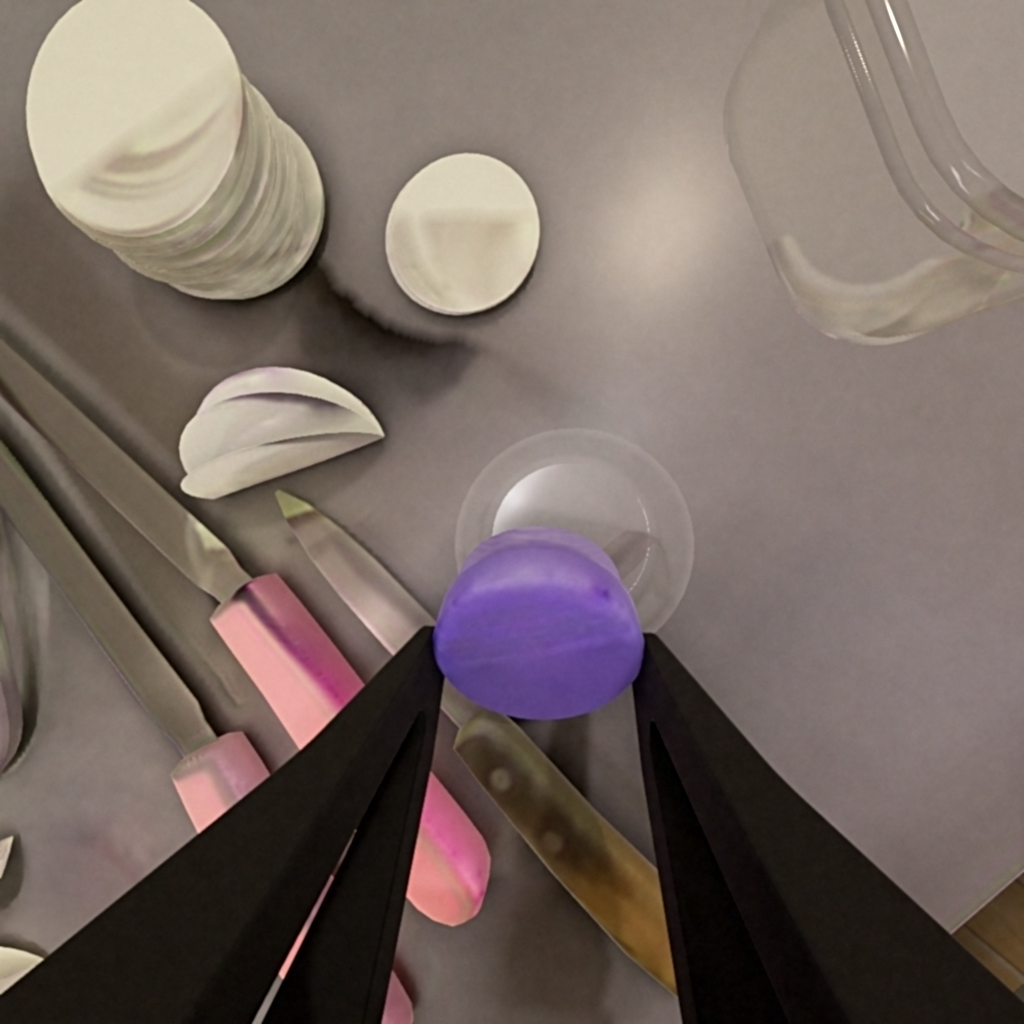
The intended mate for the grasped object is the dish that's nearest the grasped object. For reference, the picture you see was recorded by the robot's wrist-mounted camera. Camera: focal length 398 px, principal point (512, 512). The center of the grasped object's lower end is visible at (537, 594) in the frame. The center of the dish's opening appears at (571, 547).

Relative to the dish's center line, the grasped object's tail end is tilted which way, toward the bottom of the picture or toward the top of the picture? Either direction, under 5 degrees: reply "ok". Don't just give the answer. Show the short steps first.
Leading end at (537, 594)
10 mm back along its center line: (537, 626)
If it were straight, that would be at (536, 607)
The difference has a component of 21.3 px toward the bottom of the picture
At about 4.74 px/mm, that's 21.3 / 4.74 = 4.5 mm
Its tail end leans asin(4.5 / 10) = 27° that way, so its leading end points toward the top of the picture
Answer: Down
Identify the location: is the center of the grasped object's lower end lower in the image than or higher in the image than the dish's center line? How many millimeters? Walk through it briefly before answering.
Leading end at (537, 594), dish at (571, 547)
Gap along the axis ≈ 10.9 mm
Pushed straight in, it lands at (538, 582)
Its miss has a component of 35.3 px toward the bottom of the picture
Scale that way ≈ 3.87 px/mm
Offset = 35.3 / 3.87 = 9.1 mm
Answer: Lower, 9.1 mm
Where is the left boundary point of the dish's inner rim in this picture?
(461, 546)
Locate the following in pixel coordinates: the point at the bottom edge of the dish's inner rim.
(570, 657)
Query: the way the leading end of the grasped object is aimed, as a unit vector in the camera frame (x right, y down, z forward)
[0.08, -0.51, 0.86]
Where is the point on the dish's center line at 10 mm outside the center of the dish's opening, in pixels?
(574, 554)
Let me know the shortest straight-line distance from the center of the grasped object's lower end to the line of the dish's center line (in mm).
12.3 mm
